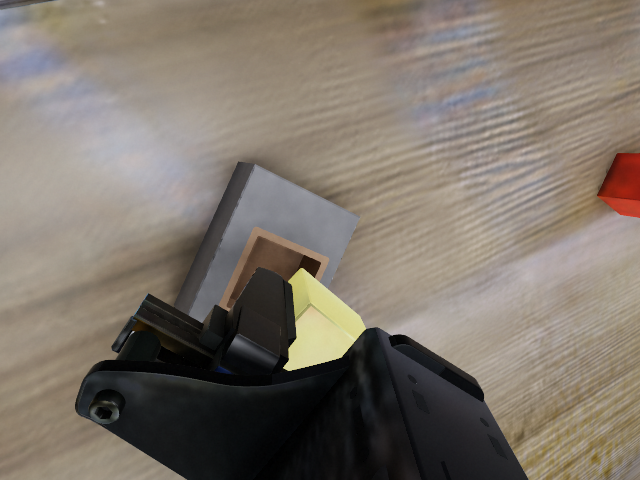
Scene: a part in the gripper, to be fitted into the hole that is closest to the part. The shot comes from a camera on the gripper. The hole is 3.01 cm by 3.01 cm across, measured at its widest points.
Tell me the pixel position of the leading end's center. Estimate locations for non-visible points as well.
[303, 321]

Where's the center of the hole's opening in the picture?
[275, 283]

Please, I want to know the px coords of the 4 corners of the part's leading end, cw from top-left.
[301, 266], [361, 316], [306, 373], [245, 326]

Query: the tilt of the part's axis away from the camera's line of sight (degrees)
25.5°

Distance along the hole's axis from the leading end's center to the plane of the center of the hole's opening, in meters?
0.0274 m

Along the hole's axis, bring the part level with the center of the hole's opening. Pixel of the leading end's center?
[278, 298]

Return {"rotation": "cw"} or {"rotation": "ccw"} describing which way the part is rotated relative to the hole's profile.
{"rotation": "cw"}

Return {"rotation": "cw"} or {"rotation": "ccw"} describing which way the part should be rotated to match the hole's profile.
{"rotation": "ccw"}

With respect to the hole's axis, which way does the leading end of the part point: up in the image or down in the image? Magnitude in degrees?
Up, 3.4°

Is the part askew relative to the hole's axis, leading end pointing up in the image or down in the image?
Up

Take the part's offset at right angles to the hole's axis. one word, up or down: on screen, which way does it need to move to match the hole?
up

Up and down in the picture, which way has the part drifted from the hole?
Down

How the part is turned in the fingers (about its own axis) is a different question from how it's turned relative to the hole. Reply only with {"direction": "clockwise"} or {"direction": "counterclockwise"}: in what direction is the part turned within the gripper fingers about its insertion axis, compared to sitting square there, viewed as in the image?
{"direction": "clockwise"}

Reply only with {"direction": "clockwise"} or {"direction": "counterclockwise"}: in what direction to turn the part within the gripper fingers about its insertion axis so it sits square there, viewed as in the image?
{"direction": "counterclockwise"}

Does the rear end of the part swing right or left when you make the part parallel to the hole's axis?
Right

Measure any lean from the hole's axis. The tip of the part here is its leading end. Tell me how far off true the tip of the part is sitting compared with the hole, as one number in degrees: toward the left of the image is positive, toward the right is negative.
-17.3°
